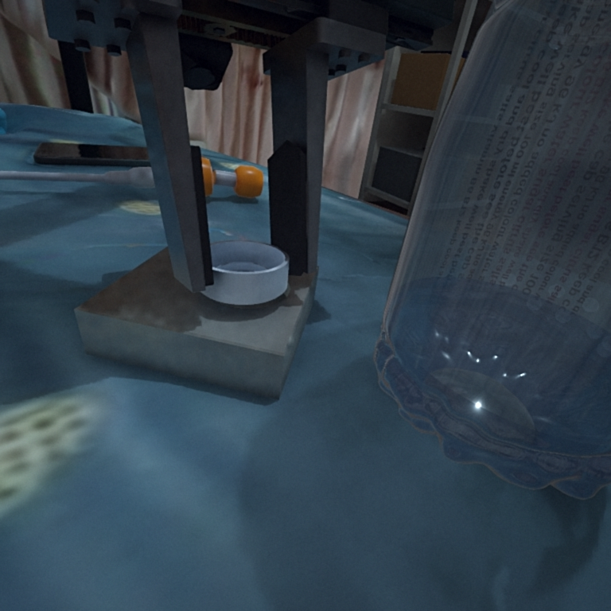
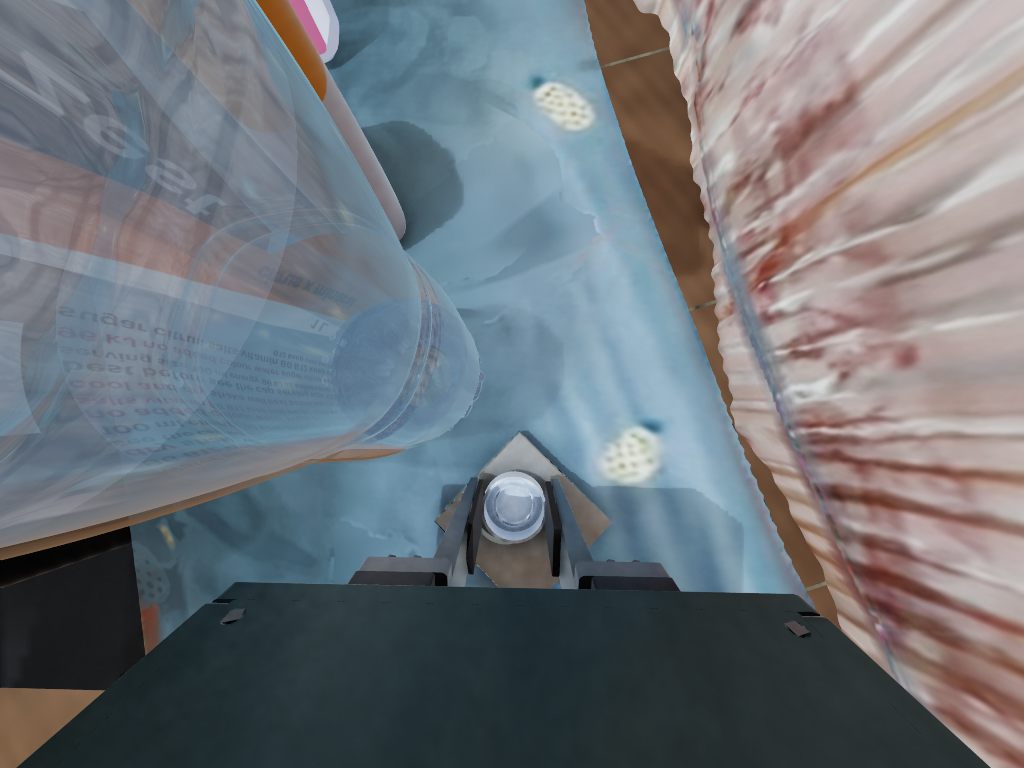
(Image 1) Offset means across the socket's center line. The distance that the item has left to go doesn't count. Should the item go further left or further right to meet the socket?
right

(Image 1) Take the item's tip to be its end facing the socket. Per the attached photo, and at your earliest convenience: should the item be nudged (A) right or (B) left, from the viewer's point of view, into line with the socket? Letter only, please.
A

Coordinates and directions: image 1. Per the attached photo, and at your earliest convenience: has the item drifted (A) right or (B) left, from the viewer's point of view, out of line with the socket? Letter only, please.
B

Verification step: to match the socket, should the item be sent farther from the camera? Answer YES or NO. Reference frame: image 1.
YES

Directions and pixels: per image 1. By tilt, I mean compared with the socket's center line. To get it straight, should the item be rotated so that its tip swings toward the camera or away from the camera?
Away from the camera

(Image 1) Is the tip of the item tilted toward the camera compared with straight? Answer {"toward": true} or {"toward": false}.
{"toward": true}
